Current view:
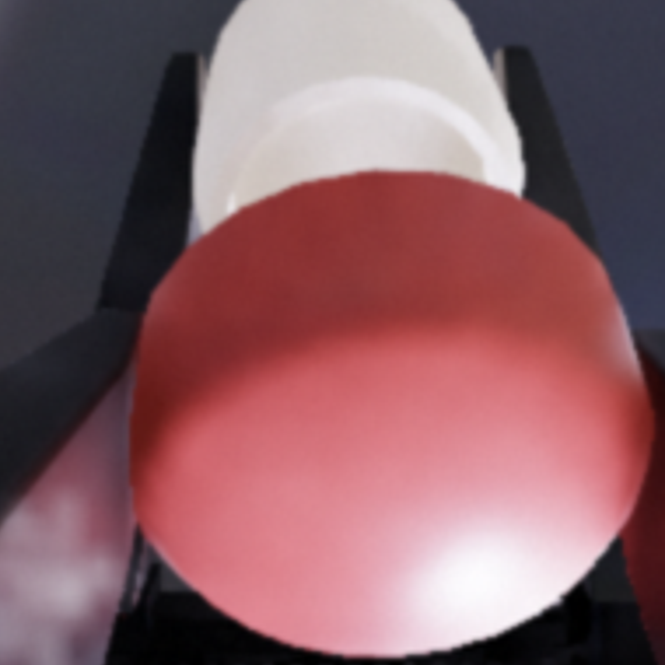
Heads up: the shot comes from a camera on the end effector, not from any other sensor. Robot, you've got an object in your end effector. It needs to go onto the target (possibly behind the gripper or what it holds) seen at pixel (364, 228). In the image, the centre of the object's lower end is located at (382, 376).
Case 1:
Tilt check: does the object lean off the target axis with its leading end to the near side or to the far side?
near side

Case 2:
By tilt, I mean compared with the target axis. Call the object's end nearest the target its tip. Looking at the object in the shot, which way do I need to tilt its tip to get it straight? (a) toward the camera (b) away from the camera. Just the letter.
b
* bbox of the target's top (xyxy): [210, 79, 516, 364]
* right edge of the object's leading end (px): (625, 348)
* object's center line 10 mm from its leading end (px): (389, 460)
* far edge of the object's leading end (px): (399, 536)
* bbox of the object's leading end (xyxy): [136, 169, 624, 537]
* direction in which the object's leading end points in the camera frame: [0.02, -0.56, 0.83]
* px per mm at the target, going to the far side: 8.5
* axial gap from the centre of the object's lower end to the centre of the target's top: 34.3 mm
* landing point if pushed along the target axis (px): (365, 229)
